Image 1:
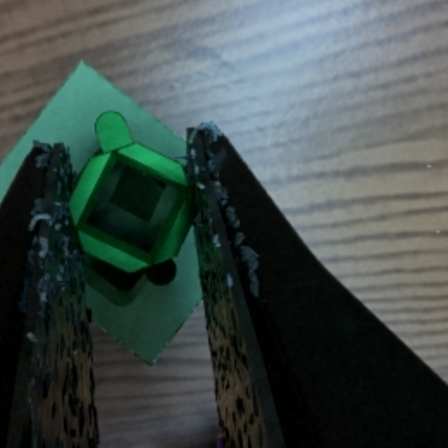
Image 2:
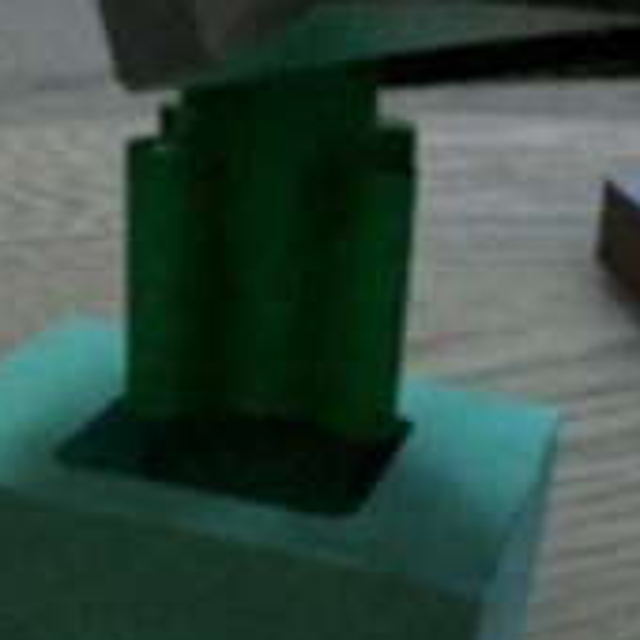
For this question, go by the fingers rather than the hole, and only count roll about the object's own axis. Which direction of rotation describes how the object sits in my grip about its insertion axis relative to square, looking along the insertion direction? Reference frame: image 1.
Clockwise
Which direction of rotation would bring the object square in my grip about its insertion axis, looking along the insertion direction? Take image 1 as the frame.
Counterclockwise
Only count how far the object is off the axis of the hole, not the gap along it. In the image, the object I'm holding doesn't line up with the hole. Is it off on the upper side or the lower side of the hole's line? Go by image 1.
upper
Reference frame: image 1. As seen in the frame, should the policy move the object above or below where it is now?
Below
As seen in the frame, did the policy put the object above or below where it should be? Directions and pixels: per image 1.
Above
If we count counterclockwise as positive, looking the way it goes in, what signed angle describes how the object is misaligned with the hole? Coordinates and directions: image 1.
12°
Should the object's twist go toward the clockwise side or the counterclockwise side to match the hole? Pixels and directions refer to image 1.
clockwise
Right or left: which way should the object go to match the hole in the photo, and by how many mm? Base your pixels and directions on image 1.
Left, 6 mm
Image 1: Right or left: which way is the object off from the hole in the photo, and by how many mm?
Right, 6 mm
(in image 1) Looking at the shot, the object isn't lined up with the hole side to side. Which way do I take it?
Left
